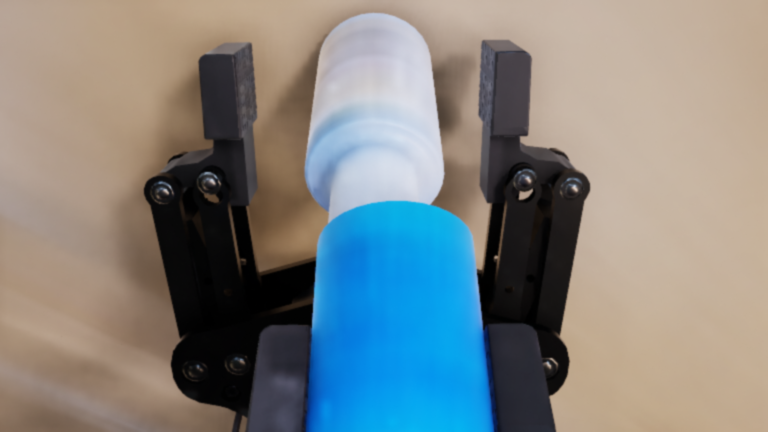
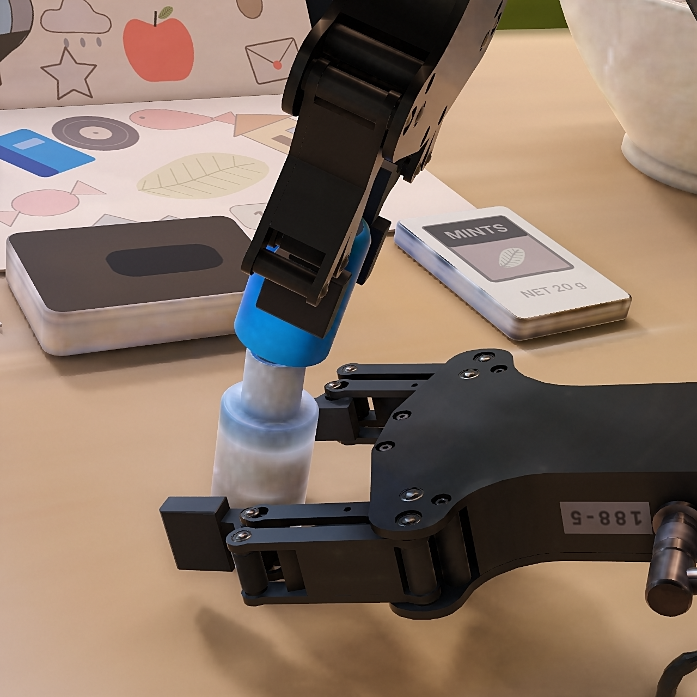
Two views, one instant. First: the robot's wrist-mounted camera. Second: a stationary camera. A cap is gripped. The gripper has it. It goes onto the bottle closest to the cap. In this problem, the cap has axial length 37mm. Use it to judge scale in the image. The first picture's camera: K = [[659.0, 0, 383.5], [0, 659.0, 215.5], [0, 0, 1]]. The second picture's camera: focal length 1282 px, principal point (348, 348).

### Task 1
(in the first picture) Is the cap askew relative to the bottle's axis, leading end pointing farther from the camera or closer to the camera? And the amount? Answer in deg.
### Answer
10.4° closer
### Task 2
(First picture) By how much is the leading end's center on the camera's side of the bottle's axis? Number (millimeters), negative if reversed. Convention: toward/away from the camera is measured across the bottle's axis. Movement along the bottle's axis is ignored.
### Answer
+0.2
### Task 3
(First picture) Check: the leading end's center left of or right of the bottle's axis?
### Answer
right
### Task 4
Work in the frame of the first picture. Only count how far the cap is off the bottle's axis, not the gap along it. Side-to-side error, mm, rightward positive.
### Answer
3.5 mm
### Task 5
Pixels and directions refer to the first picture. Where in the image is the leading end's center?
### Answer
(395, 249)
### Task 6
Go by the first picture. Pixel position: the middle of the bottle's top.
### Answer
(374, 238)
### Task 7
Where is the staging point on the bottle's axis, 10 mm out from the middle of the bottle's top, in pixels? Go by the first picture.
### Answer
(374, 281)
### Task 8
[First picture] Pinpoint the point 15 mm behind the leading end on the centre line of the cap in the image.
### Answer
(397, 330)
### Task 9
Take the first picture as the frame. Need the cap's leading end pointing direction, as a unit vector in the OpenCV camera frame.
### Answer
[-0.01, -0.80, 0.61]
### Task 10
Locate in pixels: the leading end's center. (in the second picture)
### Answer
(282, 335)
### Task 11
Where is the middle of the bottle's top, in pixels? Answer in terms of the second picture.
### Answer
(277, 351)
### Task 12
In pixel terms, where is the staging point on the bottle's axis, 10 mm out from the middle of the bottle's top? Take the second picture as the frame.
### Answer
(281, 318)
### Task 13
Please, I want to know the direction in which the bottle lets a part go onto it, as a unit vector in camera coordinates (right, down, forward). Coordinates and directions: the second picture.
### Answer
[-0.14, 0.85, 0.51]
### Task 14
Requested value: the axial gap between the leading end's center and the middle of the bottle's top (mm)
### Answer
2.9
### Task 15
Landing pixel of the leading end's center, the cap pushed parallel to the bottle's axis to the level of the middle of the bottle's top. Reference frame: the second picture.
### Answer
(281, 345)
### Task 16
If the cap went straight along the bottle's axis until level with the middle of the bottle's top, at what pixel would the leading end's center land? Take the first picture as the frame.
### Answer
(395, 236)
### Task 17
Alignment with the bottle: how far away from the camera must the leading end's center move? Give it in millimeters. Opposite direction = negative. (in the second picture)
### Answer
-3.5
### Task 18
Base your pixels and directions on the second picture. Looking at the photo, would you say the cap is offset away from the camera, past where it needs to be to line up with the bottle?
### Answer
Yes
